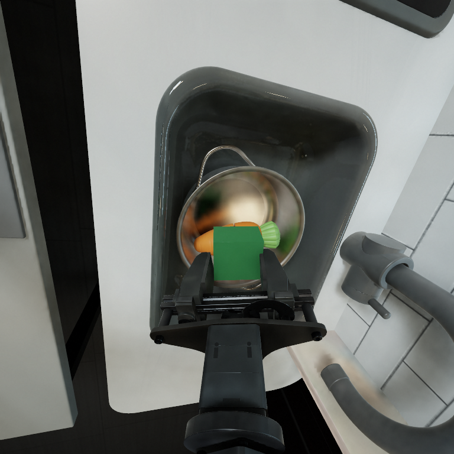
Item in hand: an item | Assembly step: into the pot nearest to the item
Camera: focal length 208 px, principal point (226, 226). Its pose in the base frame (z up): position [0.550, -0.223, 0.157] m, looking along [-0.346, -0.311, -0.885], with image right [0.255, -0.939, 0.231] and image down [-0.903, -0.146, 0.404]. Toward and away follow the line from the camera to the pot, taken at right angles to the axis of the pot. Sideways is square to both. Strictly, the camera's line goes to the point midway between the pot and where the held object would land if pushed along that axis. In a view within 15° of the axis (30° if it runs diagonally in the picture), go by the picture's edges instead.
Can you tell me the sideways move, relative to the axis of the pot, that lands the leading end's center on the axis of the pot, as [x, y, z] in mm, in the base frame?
[8.8, -8.0, 0.0]
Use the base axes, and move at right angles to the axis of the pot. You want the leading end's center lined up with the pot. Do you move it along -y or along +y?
-y
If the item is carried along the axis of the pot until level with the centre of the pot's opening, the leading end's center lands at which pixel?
(234, 242)
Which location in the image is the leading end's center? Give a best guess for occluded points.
(235, 244)
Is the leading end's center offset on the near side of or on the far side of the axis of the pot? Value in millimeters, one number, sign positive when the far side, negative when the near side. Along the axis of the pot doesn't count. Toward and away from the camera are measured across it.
+0.6
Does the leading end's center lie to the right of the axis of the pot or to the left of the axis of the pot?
Left
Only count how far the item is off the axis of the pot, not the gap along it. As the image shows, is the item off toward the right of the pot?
No
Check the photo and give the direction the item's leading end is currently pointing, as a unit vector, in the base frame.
[0.09, -0.17, -0.98]
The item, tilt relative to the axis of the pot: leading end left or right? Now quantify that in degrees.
Right, 10°
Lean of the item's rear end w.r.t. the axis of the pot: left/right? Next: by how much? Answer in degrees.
Left, 10°
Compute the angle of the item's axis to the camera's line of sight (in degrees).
32°
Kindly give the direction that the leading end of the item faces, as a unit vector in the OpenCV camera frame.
[-0.05, -0.45, 0.89]
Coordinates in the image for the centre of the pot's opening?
(244, 234)
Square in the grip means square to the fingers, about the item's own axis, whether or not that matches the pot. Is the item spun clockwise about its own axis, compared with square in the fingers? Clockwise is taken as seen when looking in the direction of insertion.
Yes
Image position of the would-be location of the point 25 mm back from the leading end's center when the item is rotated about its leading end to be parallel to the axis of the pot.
(243, 259)
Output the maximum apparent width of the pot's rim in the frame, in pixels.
128 px
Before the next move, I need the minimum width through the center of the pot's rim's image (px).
109 px
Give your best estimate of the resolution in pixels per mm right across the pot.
1.1
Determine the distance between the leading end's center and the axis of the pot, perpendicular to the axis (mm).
11.9 mm
